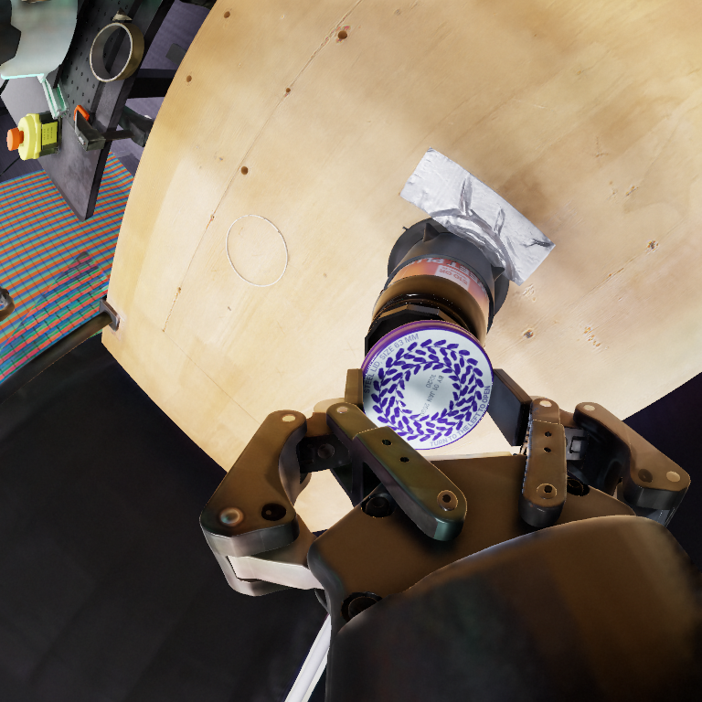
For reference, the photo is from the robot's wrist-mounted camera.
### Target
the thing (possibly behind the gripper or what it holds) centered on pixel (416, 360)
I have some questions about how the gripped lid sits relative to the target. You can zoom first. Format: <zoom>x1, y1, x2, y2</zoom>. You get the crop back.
<zoom>310, 190, 600, 480</zoom>
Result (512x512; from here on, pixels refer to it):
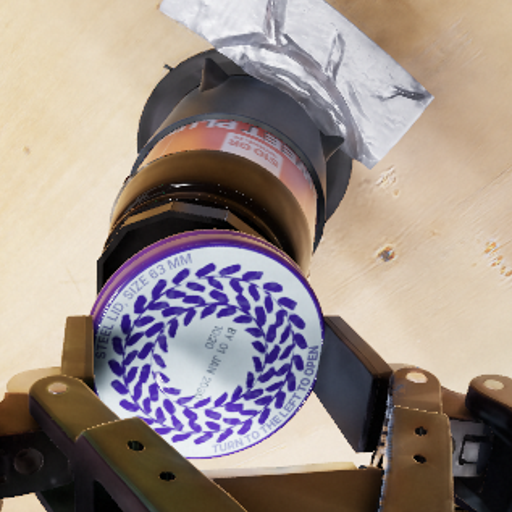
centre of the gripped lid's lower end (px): [205, 346]
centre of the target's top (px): [187, 301]
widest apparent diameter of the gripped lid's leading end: 241 px
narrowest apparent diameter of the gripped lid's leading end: 212 px
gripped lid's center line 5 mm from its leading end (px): [208, 355]
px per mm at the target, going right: 3.3
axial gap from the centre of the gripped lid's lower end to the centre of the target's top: 16.5 mm
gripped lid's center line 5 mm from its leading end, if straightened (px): [201, 358]
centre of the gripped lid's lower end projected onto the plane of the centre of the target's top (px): [216, 313]
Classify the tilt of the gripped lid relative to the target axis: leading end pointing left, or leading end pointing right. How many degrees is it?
left, 17 deg
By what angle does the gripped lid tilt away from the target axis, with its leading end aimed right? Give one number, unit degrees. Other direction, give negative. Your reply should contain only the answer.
-17
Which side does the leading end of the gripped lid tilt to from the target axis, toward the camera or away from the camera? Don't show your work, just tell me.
away
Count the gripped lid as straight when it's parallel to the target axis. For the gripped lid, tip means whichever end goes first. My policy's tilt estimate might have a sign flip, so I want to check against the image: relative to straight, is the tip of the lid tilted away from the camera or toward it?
The tip is tilted away from the camera.
